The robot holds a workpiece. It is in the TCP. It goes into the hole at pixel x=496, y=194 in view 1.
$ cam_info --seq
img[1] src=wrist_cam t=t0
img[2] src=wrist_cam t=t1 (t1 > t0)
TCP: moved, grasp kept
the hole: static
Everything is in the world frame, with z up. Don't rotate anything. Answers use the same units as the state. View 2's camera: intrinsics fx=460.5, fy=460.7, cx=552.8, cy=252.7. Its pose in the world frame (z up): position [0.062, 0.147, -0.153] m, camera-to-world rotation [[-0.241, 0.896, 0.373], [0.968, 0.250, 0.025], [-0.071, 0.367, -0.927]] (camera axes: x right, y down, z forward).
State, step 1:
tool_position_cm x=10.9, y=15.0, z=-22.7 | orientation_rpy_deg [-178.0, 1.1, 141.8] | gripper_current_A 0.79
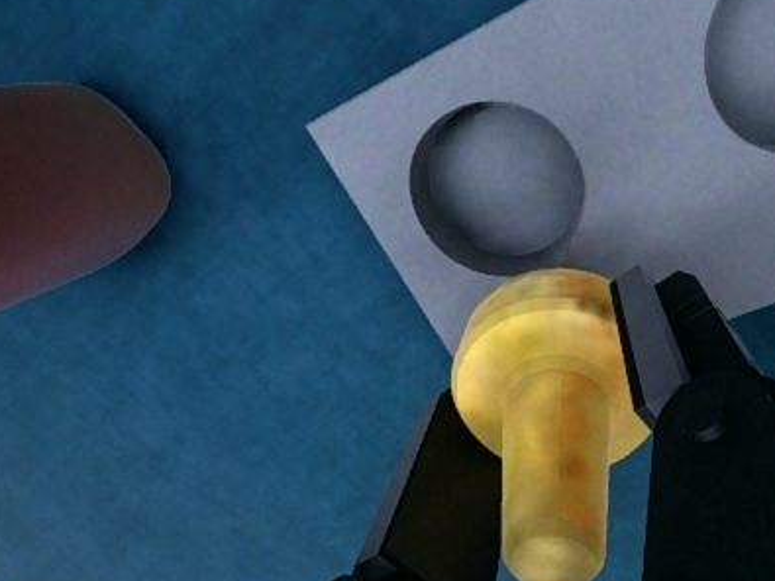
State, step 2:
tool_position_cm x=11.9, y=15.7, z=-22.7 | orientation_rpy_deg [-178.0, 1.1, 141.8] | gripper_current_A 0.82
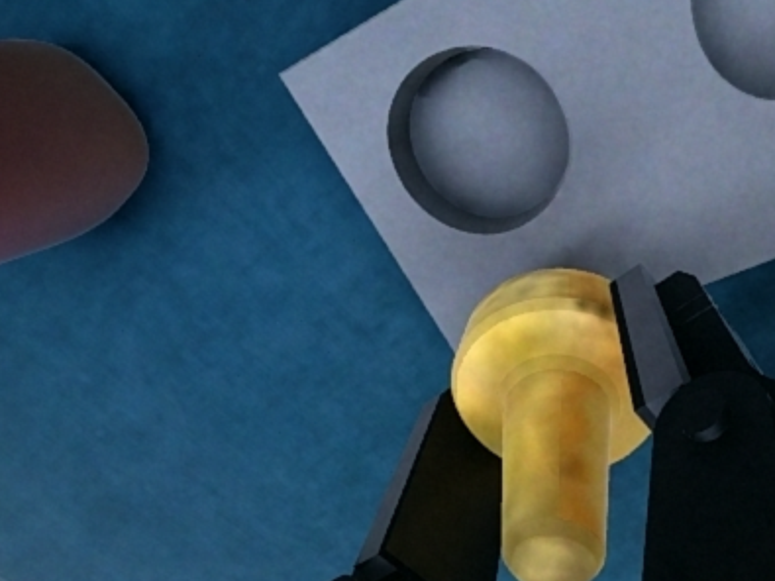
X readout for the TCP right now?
11.9
